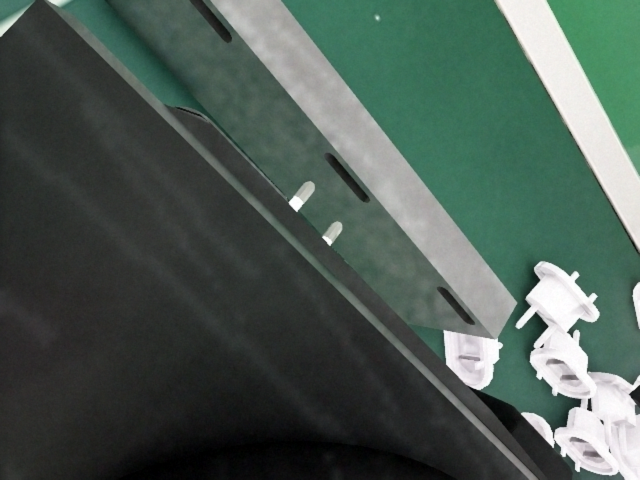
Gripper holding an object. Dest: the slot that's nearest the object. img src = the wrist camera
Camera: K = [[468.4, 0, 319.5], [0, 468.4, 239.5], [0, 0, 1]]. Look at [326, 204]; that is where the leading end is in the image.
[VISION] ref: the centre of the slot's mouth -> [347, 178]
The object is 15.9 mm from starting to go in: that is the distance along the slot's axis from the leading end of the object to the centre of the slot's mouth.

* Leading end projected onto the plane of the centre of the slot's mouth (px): [354, 170]

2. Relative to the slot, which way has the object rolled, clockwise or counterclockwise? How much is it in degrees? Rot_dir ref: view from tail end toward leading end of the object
Clockwise, 15 degrees

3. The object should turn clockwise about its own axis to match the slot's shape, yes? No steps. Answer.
No
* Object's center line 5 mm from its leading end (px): [317, 215]

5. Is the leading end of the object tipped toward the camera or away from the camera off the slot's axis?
Away

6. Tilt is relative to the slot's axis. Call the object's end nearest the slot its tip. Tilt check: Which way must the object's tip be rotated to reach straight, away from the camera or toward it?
The tip must be rotated 3° toward the camera.

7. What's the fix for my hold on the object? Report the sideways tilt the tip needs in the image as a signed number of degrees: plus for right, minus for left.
2°

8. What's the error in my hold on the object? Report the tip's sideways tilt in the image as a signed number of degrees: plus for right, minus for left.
-2°
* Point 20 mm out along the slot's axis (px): [312, 219]

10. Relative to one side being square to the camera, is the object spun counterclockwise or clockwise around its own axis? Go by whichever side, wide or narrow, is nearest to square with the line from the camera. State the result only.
Clockwise

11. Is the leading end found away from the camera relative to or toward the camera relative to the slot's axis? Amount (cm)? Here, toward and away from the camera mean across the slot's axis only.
Toward, 0.69 cm

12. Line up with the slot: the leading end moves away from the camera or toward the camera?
Away
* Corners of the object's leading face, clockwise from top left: [304, 179], [313, 179], [346, 227], [337, 226]
